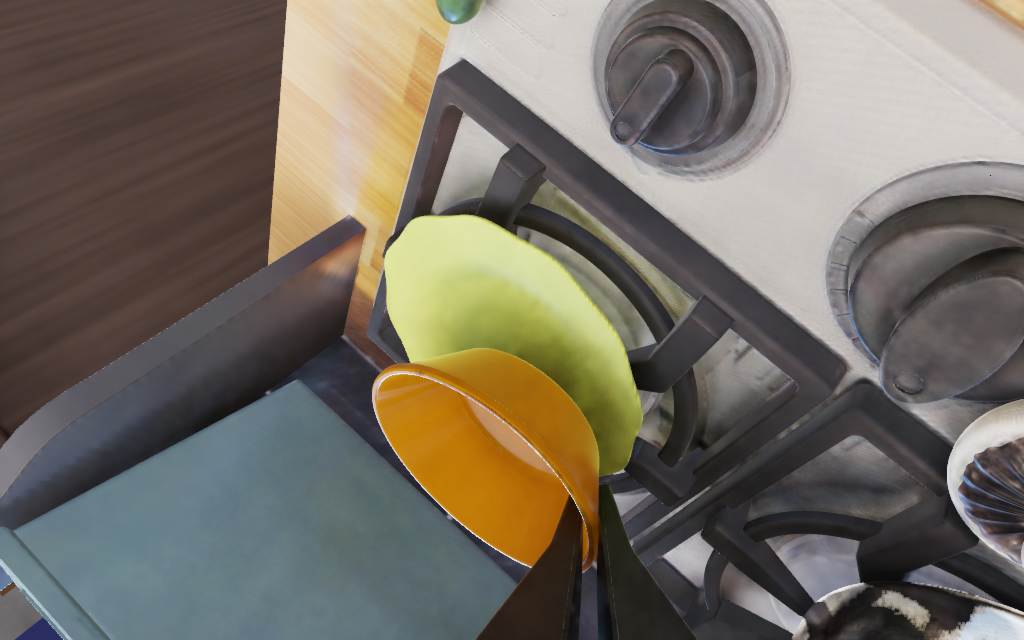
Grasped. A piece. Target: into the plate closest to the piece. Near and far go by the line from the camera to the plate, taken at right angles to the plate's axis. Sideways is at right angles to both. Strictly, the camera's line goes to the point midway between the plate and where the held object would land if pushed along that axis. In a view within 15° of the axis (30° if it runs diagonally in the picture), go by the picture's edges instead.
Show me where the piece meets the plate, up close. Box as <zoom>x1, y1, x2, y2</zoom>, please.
<zoom>360, 130, 860, 630</zoom>
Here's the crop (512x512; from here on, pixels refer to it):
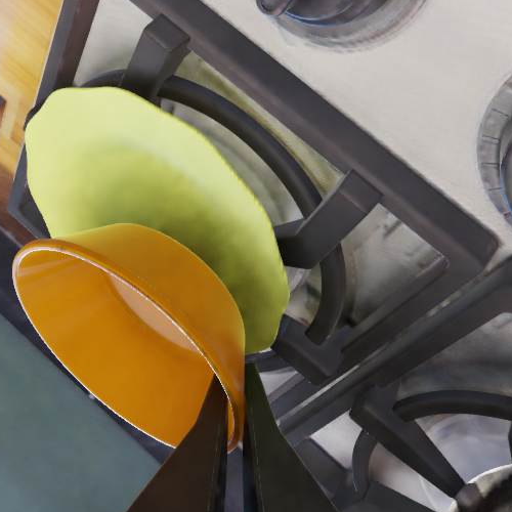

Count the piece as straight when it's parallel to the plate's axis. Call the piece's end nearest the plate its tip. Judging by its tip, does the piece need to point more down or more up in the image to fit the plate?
down

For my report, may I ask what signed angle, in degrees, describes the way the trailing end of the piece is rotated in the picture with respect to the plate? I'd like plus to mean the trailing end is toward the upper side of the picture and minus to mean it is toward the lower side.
-4°

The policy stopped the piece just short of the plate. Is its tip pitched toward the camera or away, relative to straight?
Its tip is pitched toward the camera.

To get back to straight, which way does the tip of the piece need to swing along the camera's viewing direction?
Away from the camera

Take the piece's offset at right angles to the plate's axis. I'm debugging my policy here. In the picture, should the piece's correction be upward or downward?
Upward

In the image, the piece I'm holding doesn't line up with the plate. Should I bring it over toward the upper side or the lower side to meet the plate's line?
upper
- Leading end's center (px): (170, 290)
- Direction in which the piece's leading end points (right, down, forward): [0.58, -0.61, 0.54]
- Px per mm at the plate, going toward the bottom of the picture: 3.2
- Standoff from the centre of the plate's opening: 6.3 mm
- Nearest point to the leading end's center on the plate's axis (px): (127, 248)
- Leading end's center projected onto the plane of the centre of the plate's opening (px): (182, 278)
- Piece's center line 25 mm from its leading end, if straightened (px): (119, 344)
